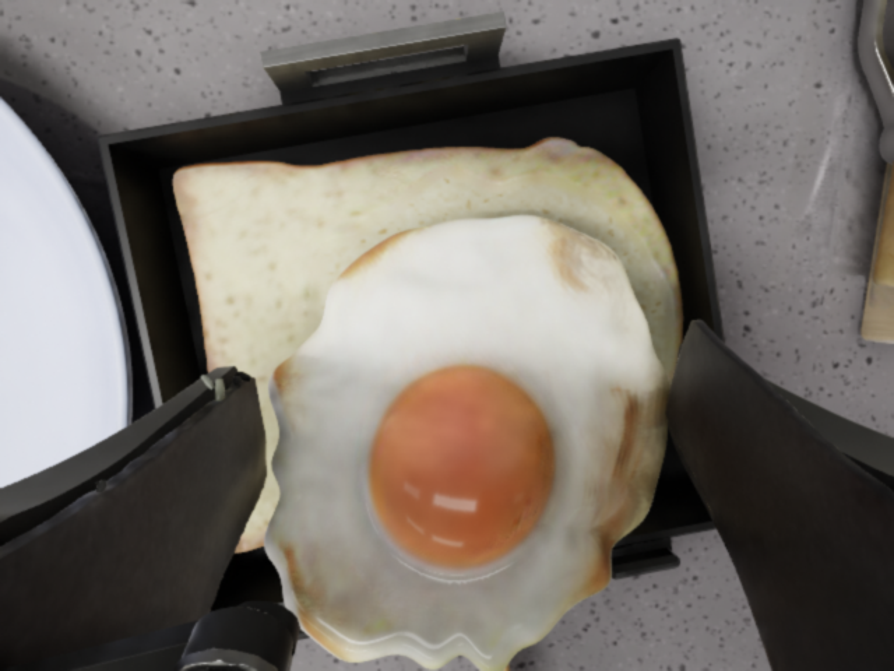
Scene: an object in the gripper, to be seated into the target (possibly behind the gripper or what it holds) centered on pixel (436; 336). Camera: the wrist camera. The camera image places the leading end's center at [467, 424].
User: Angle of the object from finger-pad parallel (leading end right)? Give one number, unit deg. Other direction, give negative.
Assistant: 5
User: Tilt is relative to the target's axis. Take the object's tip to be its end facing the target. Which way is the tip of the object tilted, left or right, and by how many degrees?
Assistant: Right, 8 degrees
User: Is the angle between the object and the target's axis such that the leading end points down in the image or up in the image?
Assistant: Down
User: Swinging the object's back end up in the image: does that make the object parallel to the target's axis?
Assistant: No
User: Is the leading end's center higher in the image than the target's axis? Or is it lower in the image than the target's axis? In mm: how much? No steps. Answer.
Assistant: Lower, 18.1 mm
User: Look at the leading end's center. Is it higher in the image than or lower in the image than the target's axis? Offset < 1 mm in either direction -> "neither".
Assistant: Lower
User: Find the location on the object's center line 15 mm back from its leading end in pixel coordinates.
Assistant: [461, 416]
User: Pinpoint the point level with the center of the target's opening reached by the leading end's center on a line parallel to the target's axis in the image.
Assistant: [460, 402]
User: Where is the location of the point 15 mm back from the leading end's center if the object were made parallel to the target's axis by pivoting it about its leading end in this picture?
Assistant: [472, 440]
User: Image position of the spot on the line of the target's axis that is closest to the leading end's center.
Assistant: [438, 344]
